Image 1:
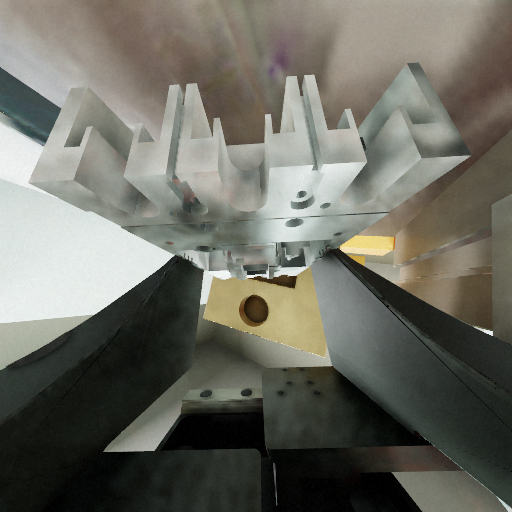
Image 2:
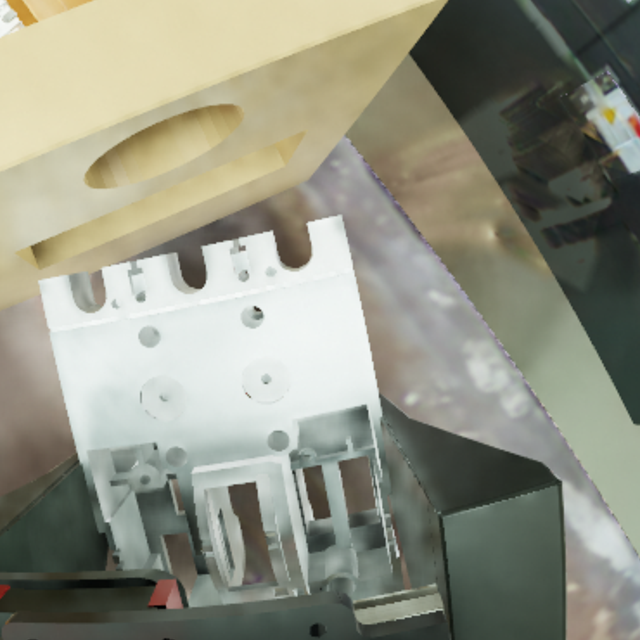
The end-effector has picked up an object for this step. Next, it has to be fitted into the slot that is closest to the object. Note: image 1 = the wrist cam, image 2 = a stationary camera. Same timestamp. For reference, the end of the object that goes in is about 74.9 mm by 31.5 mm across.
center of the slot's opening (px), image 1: (262, 266)
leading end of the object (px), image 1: (257, 262)
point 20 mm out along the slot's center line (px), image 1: (257, 264)
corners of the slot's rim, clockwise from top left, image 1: (234, 247), (300, 257), (294, 289), (227, 274)
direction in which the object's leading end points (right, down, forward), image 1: [0.03, 0.28, 0.96]
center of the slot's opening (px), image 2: (164, 205)
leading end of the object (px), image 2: (194, 248)
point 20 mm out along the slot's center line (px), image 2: (196, 276)
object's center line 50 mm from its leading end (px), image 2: (234, 433)
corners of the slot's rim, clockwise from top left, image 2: (13, 252), (309, 128), (285, 166), (39, 270)
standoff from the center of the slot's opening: 13.1 mm
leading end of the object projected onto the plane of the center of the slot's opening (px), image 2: (174, 203)
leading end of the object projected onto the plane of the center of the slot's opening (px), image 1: (260, 264)
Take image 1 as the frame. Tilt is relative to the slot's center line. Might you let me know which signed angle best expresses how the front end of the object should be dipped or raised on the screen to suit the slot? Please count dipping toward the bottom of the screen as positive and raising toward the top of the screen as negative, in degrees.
-5°
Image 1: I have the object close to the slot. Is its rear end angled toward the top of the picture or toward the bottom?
Top
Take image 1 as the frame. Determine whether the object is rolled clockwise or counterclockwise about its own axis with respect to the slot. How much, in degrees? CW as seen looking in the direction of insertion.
counterclockwise, 15°
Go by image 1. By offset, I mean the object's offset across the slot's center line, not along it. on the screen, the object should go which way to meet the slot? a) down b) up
a
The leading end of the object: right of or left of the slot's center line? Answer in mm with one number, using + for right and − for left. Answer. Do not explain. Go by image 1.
-2.1
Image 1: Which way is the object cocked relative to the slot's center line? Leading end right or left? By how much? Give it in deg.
left, 13°
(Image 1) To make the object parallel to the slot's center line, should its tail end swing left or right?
left
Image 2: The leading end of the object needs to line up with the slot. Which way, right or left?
left
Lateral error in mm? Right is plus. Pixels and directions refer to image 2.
2.4 mm
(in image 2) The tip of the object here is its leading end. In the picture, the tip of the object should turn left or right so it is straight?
left
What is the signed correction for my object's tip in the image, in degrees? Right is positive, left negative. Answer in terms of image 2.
-12°
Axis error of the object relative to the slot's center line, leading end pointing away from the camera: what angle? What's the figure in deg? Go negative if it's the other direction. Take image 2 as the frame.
-7
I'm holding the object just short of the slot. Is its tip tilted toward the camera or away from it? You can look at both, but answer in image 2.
Toward the camera.
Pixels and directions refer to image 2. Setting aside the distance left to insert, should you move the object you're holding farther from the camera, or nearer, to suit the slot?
Nearer
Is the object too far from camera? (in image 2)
Yes
